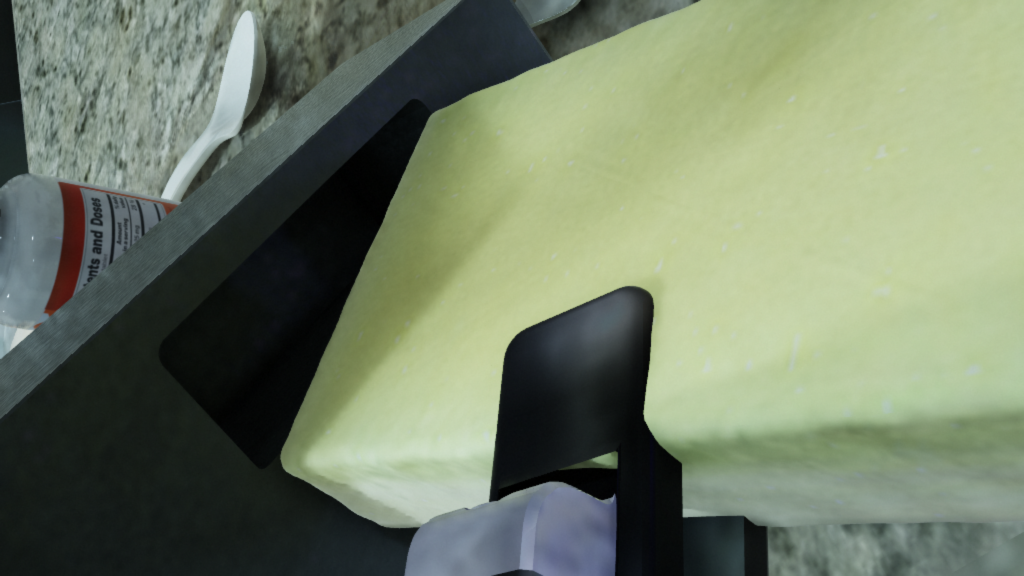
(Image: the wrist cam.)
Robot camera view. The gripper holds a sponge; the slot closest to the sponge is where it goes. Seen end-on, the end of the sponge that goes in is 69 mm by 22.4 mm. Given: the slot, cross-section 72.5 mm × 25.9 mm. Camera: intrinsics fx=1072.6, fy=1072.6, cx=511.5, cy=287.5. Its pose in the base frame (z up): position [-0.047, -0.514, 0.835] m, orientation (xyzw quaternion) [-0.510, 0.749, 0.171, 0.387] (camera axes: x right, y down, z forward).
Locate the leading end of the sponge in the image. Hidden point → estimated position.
(402, 307)
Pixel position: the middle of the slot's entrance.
(346, 265)
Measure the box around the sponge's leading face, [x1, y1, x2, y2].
[268, 112, 506, 528]
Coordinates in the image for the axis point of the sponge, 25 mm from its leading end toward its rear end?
(509, 283)
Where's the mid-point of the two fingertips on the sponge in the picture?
(632, 366)
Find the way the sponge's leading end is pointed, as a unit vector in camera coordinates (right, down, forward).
[-0.71, 0.16, 0.69]
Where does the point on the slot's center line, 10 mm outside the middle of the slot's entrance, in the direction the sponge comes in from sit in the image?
(379, 253)
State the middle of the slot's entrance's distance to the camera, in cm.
18.7 cm
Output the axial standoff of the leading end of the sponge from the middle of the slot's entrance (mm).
11.8
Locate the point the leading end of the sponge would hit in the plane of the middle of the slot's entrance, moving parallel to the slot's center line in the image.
(362, 319)
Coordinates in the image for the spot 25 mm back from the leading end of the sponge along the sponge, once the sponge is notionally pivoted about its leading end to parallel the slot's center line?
(501, 280)
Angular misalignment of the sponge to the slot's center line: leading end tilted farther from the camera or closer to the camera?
Closer
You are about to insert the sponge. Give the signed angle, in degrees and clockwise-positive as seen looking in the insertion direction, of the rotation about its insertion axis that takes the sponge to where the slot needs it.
+17.0°
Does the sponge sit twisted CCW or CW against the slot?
It sits twisted 17.0° CCW.
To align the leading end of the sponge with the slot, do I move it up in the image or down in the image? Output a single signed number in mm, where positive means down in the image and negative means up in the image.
-9.6
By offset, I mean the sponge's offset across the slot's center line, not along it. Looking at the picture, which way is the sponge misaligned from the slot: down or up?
Down
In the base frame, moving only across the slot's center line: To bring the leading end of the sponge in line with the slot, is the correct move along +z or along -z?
+z
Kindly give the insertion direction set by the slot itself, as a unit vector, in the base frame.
[0.26, 0.97, 0.00]
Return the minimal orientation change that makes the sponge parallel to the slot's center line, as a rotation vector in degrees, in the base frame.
[-4, 1, 0]
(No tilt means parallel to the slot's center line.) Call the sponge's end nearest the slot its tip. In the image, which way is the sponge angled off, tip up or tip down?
Tip up
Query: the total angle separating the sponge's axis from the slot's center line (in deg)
3.9
